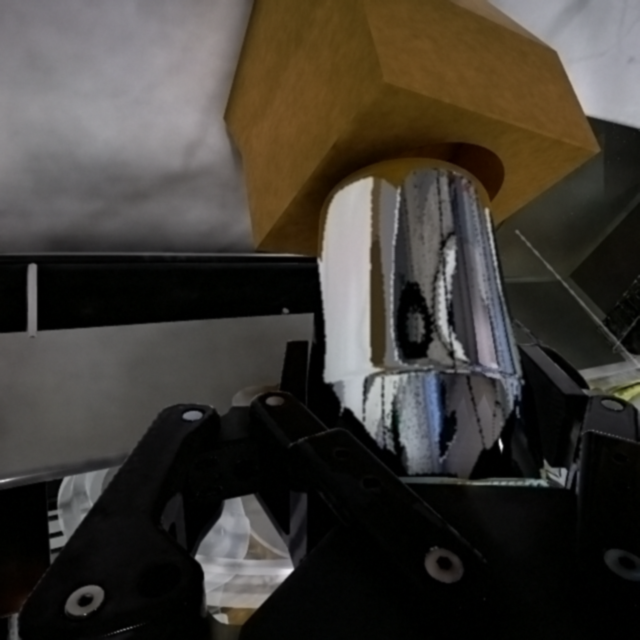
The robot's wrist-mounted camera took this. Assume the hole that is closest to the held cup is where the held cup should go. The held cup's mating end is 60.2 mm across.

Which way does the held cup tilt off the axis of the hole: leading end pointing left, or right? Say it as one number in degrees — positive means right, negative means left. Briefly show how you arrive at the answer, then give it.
Leading end at (401, 203)
50 mm back along its center line: (410, 338)
If it were straight, that would be at (437, 336)
The difference has a component of 26.5 px left
At about 3.2 px/mm, that's 26.5 / 3.2 = 8.3 mm
Its tail end leans asin(8.3 / 50) = 10° that way, so its leading end points right
Final answer: 10
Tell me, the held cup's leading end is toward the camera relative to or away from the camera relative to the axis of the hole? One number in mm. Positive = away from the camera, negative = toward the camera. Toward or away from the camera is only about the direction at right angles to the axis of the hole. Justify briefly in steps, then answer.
Leading end at (401, 203), hole at (416, 202)
Gap along the axis ≈ 5.3 mm
Pushed straight in, it lands at (398, 191)
Its miss has a component of 16.1 px toward the camera
Scale that way ≈ 1.45 px/mm
Offset = 16.1 / 1.45 = 11.1 mm
Final answer: -11.1
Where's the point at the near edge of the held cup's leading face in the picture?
(388, 156)
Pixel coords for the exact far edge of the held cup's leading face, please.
(412, 239)
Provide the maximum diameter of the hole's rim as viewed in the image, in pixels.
181 px
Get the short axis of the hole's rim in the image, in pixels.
91 px
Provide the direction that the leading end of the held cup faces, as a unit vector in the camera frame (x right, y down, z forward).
[0.01, -0.94, 0.35]
